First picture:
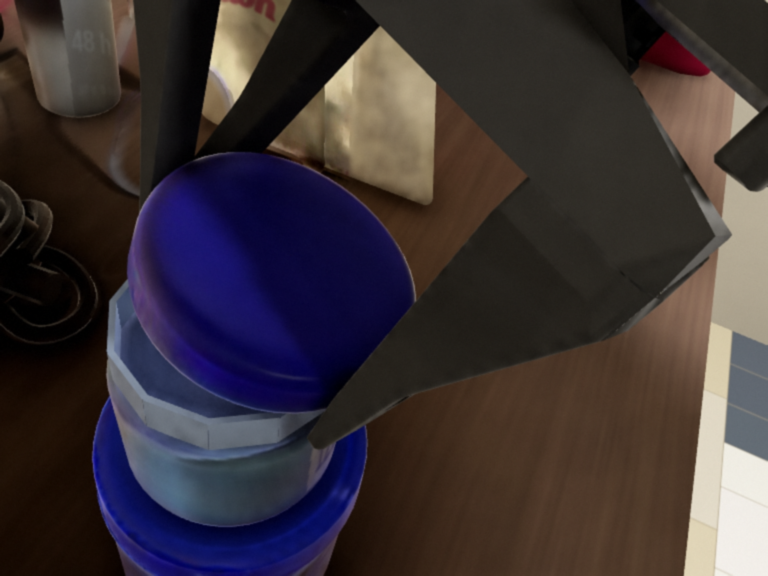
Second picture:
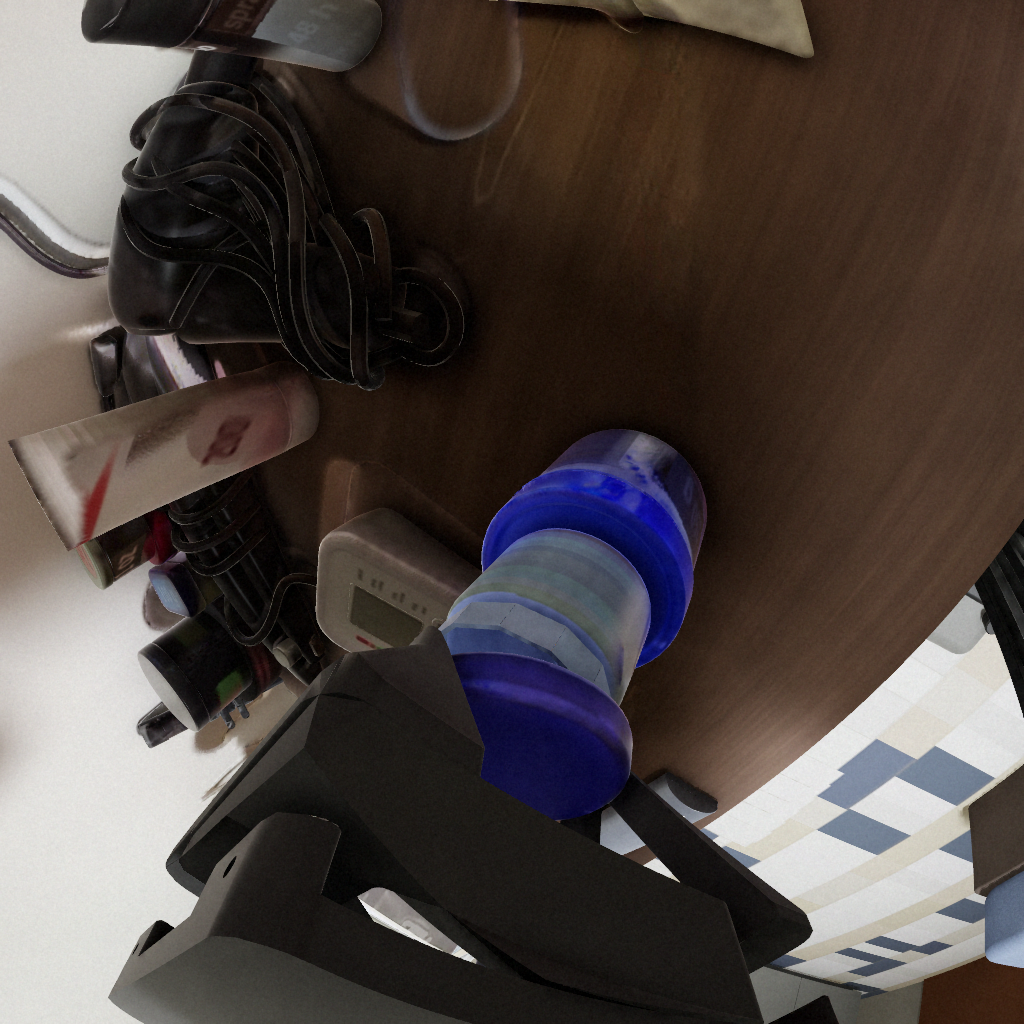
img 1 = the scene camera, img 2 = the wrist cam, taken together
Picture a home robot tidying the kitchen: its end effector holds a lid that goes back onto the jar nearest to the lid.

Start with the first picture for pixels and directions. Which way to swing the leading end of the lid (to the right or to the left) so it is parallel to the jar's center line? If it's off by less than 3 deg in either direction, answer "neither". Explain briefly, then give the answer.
Leading end at (270, 293)
10 mm back along its center line: (285, 265)
If it were straight, that would be at (273, 261)
The difference has a component of 12.3 px to the right
At about 4.96 px/mm, that's 12.3 / 4.96 = 2.5 mm
Its tail end leans asin(2.5 / 10) = 14° that way, so its leading end points to the left
Answer: Right
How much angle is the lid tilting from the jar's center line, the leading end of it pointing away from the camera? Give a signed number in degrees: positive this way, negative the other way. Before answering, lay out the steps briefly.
Leading end at (270, 293)
10 mm back along its center line: (285, 265)
If it were straight, that would be at (273, 261)
The difference has a component of 2.1 px nearer to the camera
At about 3.55 px/mm, that's 2.1 / 3.55 = 0.6 mm
Its tail end leans asin(0.6 / 10) = 3° that way, so its leading end points further from the camera
Answer: 3
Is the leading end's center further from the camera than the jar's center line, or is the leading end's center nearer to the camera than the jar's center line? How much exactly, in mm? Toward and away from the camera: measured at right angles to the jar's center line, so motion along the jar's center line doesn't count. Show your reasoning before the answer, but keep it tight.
The first picture: leading end at (270, 293), jar at (234, 318)
The second picture: leading end at (516, 727), jar at (505, 700)
Let g be the gap along the axis, d the offset away from the first picture's camera, and s the offset to the right in the first picture
s ≈ 7.5 mm
In the first picture it looks 5.3 mm out along the axis: 0.63 g + 0.78 d - 0.03 s = 5.3
In the second picture it looks 4.4 mm out along the axis: 0.82 g - 0.48 d - 0.31 s = 4.4
Solving: g = 8.4 mm, d = 0.3 mm
Answer: Further, 0.3 mm
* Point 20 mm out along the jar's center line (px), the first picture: (235, 254)
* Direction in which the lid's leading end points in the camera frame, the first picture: [-0.41, 0.59, 0.70]
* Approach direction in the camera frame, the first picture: [-0.17, 0.66, 0.73]
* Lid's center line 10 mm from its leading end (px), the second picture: (508, 759)
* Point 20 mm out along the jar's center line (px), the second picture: (469, 753)
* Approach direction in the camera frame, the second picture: [0.44, -0.44, 0.78]
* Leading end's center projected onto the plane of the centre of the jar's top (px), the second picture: (530, 705)
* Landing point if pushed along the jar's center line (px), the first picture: (269, 318)
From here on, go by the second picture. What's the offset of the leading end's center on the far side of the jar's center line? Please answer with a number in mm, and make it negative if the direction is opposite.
-4.1
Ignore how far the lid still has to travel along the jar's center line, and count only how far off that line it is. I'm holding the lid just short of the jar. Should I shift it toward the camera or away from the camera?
I should shift it away from the camera.
